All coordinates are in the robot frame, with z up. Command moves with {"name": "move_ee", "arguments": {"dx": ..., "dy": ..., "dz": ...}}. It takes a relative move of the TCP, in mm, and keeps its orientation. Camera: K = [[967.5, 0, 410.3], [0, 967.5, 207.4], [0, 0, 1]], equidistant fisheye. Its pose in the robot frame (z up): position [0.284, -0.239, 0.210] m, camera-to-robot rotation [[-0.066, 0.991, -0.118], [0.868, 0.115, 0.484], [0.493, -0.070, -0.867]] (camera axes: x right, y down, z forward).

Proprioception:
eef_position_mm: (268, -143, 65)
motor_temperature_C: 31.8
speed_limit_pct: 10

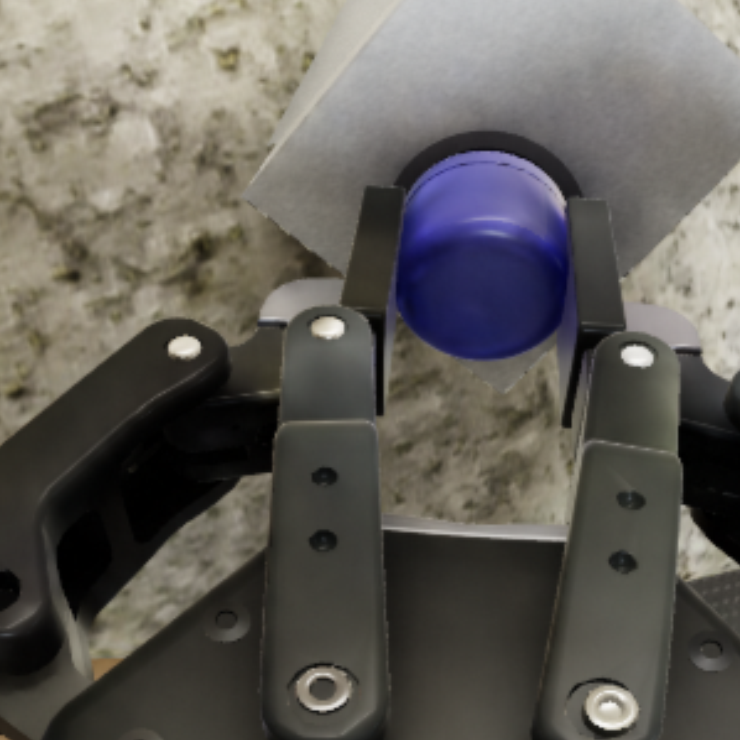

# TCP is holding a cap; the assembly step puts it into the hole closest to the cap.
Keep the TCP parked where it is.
{"name": "move_ee", "arguments": {"dx": 0, "dy": 0, "dz": 0}}
